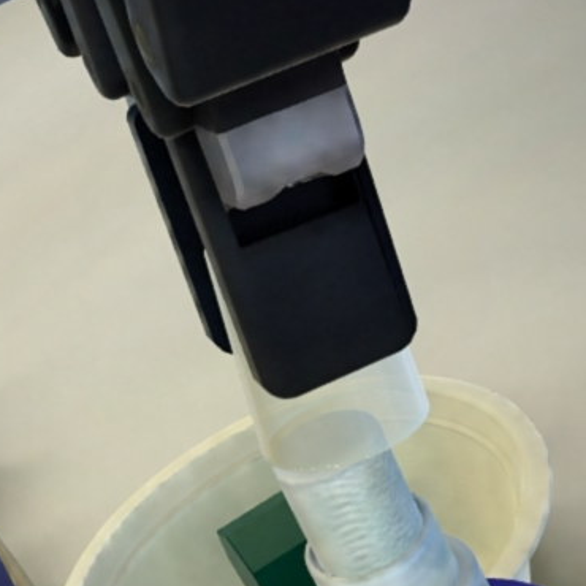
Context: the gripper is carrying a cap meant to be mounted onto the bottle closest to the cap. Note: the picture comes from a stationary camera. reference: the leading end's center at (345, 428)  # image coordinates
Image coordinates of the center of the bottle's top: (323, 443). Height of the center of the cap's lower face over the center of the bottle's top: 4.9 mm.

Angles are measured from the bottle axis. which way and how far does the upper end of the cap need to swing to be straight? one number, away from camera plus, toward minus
-7°

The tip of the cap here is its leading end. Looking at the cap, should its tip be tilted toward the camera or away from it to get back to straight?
away

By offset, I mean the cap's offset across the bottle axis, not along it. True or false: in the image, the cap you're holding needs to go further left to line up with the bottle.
True

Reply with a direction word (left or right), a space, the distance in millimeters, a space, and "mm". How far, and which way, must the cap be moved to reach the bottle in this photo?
left 4 mm

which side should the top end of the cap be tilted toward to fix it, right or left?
left

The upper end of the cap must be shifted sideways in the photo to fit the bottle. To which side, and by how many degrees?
Left, 7°

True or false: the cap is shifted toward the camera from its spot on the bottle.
True

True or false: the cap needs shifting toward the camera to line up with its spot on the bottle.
False

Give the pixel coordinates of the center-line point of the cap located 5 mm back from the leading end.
(335, 397)

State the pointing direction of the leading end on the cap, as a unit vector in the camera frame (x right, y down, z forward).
[0.31, 0.88, 0.35]

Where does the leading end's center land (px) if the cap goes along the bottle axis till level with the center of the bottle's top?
(357, 454)

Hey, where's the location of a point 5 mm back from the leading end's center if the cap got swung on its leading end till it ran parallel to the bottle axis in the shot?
(331, 400)
